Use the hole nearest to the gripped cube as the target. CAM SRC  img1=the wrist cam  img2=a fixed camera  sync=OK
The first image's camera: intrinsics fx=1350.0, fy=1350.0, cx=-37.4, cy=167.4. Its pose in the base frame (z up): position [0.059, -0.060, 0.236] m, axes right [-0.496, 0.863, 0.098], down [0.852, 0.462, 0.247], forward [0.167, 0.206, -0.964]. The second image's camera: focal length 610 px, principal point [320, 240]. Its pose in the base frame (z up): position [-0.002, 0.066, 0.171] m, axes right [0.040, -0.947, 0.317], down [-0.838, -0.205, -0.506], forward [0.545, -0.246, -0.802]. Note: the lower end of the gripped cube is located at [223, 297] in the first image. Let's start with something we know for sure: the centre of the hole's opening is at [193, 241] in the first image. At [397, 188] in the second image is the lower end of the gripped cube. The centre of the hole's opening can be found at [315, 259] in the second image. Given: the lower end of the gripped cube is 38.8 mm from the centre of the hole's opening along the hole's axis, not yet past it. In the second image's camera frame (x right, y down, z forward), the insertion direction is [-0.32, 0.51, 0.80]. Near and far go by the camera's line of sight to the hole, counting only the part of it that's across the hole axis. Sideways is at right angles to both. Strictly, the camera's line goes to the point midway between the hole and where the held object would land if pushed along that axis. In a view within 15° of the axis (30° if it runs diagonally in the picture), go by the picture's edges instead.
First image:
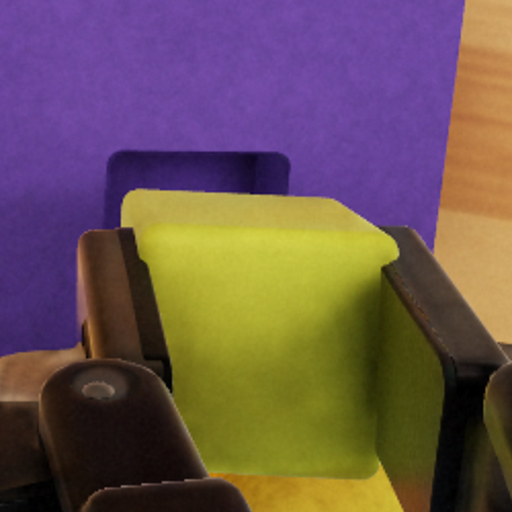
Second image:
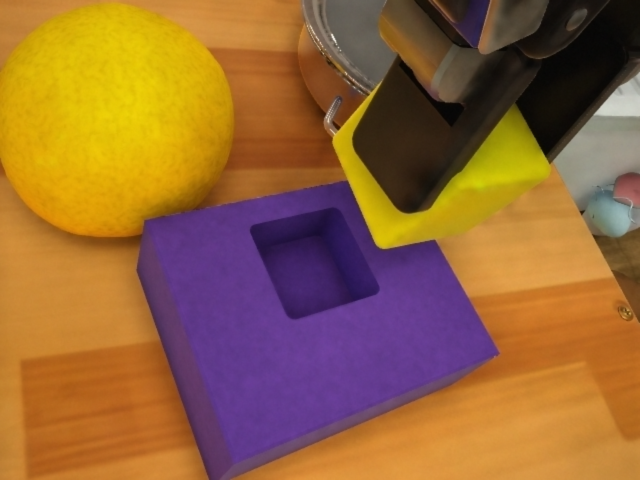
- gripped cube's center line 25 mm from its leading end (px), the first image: [257, 347]
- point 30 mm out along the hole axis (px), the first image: [248, 304]
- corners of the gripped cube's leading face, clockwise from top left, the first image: [122, 187], [340, 197], [323, 406], [110, 396]
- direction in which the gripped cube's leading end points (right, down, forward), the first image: [0.03, -0.14, 0.99]
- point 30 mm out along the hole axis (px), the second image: [353, 200]
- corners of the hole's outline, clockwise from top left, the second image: [247, 225], [338, 206], [382, 292], [289, 321]
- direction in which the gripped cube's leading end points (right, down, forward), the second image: [-0.47, 0.44, 0.77]
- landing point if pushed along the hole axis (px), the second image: [340, 266]
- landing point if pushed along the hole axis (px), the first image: [155, 216]
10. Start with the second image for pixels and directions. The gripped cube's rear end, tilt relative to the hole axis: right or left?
right
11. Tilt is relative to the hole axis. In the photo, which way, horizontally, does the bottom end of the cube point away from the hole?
Left
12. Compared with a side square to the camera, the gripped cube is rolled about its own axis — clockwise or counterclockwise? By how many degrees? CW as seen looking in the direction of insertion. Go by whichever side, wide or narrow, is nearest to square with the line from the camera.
clockwise, 24 deg
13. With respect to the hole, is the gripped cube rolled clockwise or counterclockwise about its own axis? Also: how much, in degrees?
0 deg
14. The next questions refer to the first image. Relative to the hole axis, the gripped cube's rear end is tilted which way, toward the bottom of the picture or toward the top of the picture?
up
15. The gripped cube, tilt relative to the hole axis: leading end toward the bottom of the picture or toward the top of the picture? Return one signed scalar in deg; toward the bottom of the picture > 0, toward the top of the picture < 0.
7
